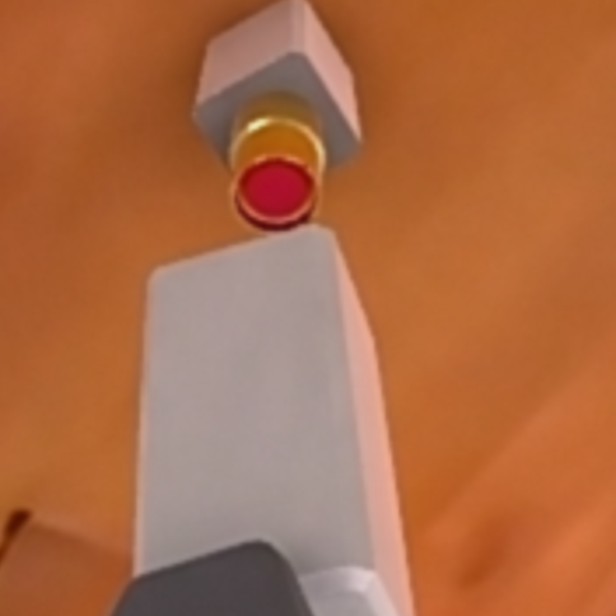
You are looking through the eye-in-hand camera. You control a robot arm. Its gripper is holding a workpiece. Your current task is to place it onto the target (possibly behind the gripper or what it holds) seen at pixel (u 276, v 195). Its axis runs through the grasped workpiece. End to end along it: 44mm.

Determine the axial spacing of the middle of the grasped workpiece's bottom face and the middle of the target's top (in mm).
35.6

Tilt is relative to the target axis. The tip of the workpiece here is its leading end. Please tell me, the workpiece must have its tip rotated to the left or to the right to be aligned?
To the right.

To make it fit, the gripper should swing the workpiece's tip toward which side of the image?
Right

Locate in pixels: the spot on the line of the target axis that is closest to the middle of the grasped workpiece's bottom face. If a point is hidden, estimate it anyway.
(273, 334)

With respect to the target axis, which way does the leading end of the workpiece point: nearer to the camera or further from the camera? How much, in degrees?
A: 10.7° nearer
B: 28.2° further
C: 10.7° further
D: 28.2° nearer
A

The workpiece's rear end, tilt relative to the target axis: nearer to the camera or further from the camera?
further

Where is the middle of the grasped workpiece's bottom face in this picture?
(264, 313)

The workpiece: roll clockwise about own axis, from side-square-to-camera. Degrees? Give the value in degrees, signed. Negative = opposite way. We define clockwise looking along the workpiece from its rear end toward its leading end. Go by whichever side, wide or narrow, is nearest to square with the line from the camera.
-16.4

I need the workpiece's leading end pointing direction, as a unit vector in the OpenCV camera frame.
[-0.09, -0.77, 0.64]

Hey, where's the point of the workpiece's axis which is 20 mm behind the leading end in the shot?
(272, 449)

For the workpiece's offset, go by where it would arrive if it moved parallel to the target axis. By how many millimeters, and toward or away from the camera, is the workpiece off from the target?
3.0 mm toward the camera.

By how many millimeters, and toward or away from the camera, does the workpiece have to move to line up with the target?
3.0 mm away from the camera.

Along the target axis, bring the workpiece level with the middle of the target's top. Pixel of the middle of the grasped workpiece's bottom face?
(268, 177)
